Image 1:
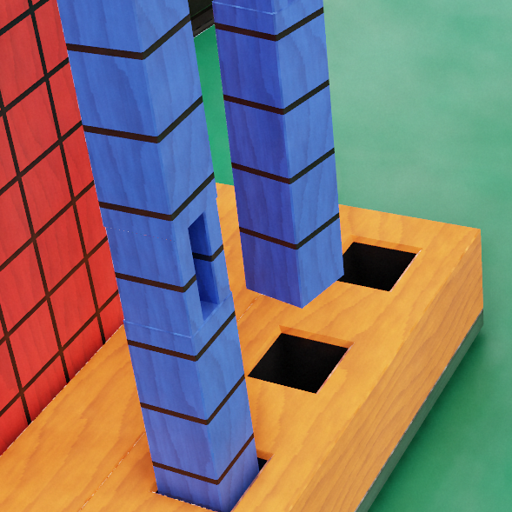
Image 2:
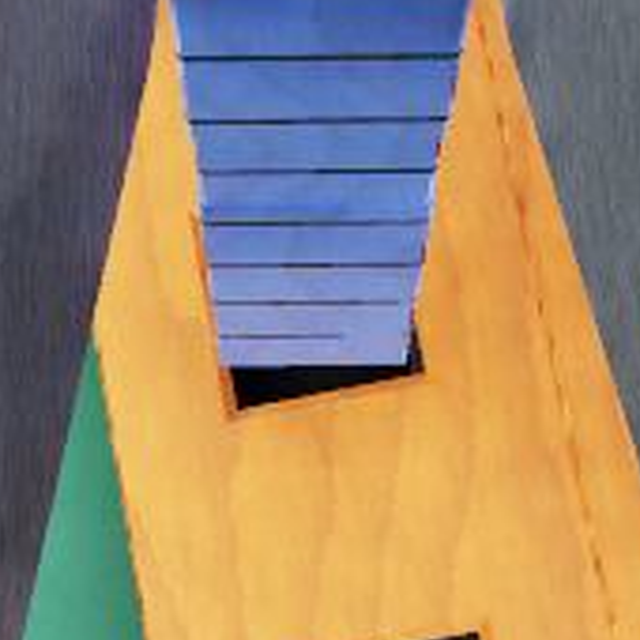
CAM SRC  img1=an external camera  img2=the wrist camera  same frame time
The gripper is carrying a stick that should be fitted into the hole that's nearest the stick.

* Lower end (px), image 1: (295,282)
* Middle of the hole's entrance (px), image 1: (297,358)
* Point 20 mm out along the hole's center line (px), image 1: (287,278)
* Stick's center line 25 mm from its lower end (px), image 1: (284,171)
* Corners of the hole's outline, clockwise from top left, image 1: (279,327), (351,343), (316,391), (243,373)
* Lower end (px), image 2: (312,273)
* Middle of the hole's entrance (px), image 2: (313,295)
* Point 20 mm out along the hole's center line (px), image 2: (311,239)
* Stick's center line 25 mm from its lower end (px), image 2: (313,208)
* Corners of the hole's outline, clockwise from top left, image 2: (196,216), (392,178), (432,375), (232,414)
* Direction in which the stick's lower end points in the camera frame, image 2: [-0.01, 0.35, 0.94]
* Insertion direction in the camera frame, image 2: [0.00, 0.38, 0.92]
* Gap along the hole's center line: 17.7 mm
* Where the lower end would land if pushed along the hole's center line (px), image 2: (313,320)
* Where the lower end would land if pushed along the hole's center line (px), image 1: (303,352)
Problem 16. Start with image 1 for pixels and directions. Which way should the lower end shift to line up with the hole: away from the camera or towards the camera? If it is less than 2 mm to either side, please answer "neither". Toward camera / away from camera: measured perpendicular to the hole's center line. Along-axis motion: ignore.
neither
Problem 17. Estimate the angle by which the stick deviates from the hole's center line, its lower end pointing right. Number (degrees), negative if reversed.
-1
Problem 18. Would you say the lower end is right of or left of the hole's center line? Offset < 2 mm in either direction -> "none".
none
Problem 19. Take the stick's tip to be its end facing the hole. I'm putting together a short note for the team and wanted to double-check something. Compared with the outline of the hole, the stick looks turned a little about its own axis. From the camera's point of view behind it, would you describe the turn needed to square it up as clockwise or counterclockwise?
Counterclockwise
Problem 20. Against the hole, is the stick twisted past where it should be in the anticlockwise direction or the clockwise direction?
clockwise
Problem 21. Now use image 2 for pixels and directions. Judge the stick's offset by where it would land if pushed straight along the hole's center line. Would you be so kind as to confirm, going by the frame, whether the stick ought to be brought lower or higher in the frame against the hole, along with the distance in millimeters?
Higher, 2.1 mm
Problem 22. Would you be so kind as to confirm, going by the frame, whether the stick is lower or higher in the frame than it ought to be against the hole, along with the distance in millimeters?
Lower, 2.1 mm
